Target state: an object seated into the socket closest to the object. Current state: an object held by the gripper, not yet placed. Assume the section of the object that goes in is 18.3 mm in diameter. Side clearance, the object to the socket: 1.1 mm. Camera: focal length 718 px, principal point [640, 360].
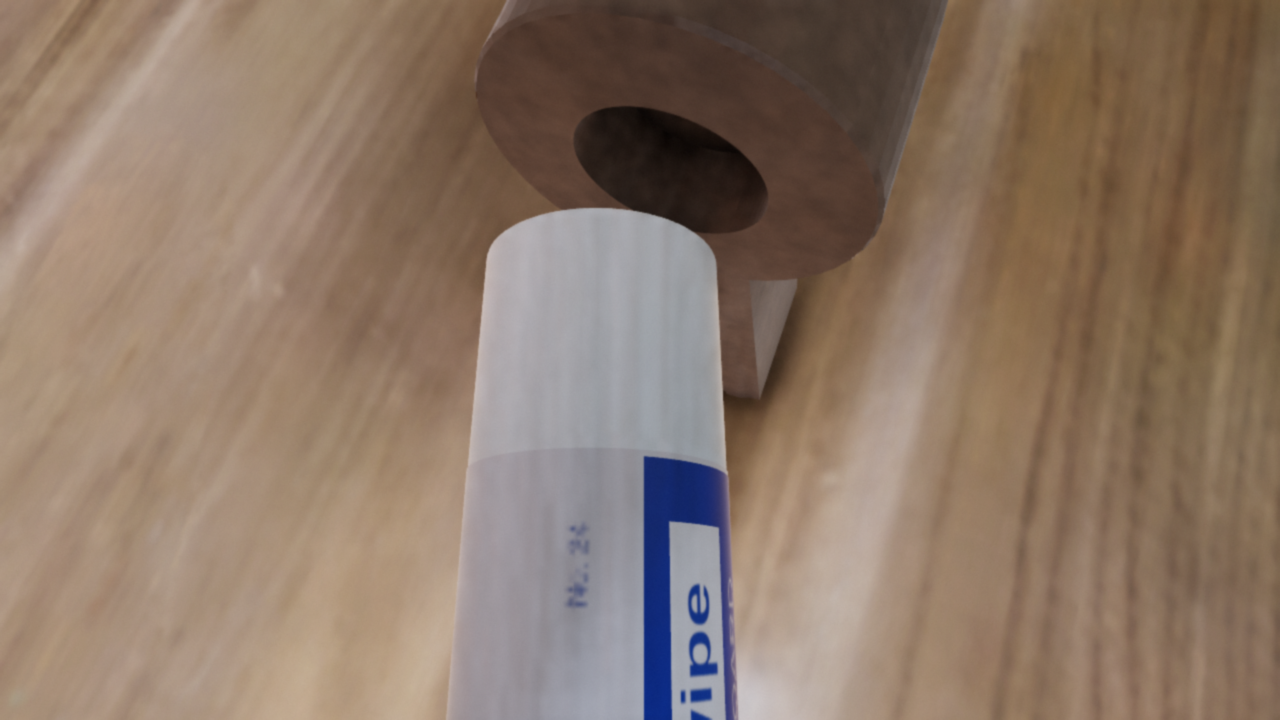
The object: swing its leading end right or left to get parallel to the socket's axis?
Right
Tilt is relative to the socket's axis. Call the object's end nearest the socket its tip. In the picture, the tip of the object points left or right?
left
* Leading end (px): [602, 266]
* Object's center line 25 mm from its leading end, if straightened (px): [474, 572]
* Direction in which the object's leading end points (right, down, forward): [0.00, -0.94, 0.33]
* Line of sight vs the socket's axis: 61 deg
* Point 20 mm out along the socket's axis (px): [595, 356]
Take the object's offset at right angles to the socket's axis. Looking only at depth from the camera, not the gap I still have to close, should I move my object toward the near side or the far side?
Toward the far side.
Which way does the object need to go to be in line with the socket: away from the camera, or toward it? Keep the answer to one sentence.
It needs to go away from the camera.
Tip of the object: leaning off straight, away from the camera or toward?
Away
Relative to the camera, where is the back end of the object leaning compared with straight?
Toward the camera
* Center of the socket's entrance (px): [668, 177]
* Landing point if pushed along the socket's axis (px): [668, 109]
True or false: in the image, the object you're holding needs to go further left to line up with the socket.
False
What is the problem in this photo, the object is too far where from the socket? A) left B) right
A
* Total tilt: 21 deg
